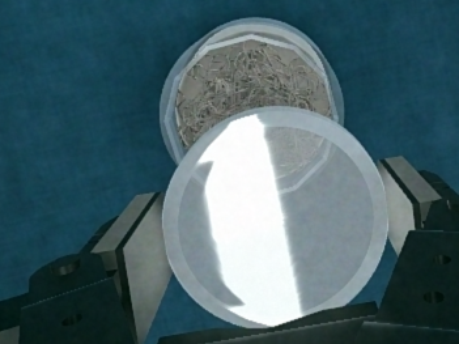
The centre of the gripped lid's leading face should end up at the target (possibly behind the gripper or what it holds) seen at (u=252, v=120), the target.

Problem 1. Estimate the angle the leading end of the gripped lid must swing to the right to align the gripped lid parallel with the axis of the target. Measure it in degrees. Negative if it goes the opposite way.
0
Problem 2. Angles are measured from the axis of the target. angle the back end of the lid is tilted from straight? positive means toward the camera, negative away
+5°
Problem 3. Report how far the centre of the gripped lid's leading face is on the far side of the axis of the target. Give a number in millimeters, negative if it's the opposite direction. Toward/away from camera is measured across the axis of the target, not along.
20
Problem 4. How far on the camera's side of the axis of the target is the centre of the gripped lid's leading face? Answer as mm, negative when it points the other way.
-20
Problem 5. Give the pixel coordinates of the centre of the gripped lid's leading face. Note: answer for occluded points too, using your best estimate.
(277, 212)
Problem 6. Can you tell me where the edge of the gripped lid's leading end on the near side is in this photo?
(285, 106)
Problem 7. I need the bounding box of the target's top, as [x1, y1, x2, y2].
[165, 35, 337, 200]
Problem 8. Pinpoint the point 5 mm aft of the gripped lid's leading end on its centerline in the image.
(277, 220)
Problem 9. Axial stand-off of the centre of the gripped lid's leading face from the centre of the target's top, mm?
20 mm
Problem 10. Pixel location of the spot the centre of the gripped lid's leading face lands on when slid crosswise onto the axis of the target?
(248, 142)
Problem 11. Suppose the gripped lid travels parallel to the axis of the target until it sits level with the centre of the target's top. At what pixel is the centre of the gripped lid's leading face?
(277, 182)
